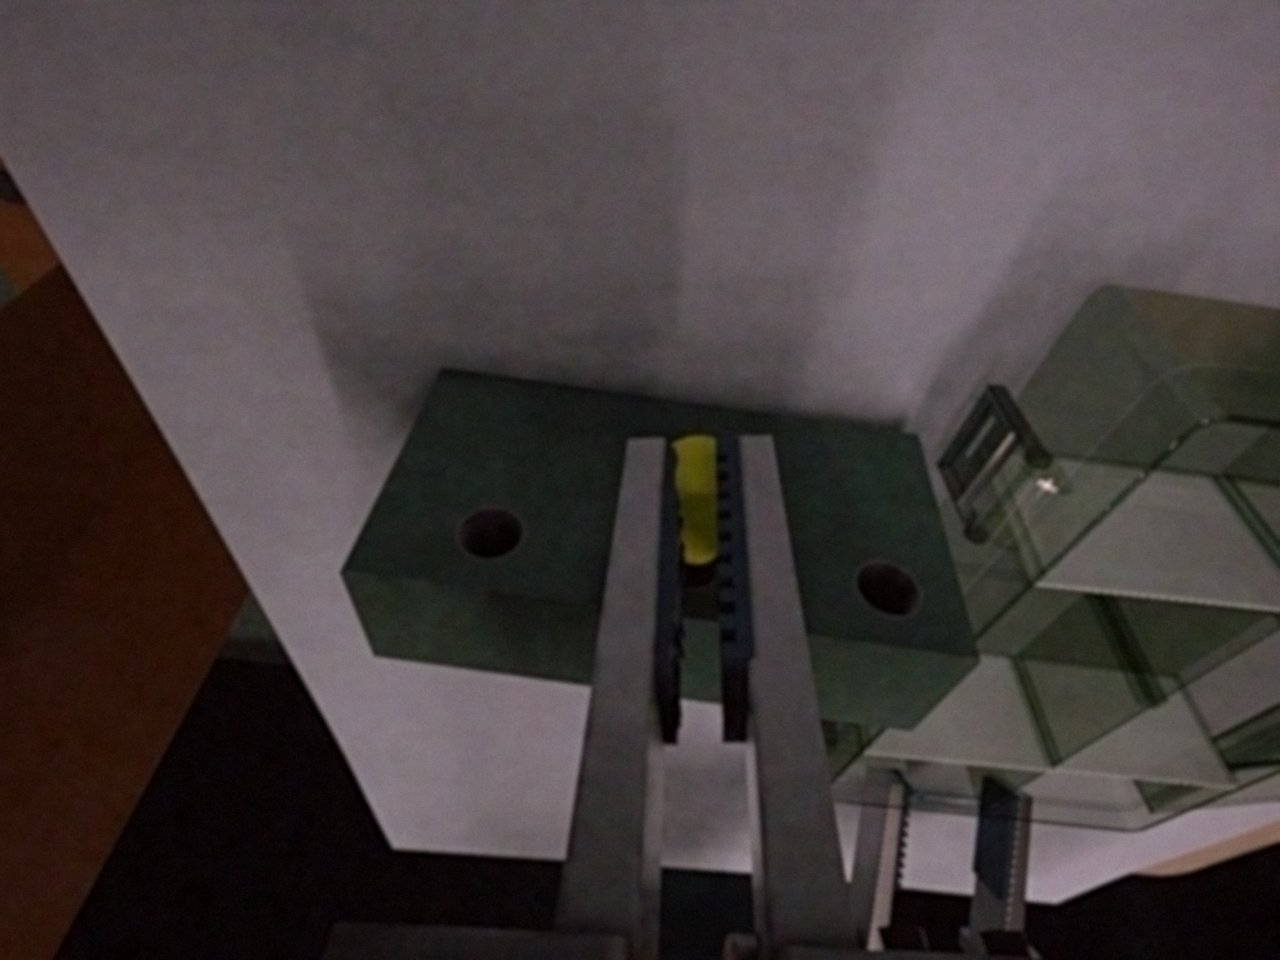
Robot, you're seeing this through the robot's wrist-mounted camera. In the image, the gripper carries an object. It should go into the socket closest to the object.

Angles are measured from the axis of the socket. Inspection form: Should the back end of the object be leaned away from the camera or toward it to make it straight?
The back end should be leaned 4° away from the camera.

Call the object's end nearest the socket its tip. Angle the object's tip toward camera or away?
toward

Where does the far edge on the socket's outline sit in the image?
(695,537)

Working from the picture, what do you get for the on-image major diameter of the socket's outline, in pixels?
63 px

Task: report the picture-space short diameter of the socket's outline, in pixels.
50 px

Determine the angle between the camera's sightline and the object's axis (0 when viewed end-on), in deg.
35 degrees

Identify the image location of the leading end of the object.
(696,548)

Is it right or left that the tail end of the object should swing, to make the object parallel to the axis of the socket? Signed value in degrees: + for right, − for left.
7

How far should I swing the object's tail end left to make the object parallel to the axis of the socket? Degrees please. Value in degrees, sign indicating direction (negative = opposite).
-7

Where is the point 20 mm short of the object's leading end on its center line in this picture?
(699,480)

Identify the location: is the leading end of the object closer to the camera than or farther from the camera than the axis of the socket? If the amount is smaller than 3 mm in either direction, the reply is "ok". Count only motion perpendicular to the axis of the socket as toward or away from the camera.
ok

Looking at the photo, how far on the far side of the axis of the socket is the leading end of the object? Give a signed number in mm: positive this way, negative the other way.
0

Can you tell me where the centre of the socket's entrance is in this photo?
(689,560)

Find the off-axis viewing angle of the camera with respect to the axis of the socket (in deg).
37 degrees

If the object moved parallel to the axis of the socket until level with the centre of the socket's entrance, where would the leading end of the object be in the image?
(692,560)

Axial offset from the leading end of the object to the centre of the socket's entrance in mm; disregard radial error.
4 mm
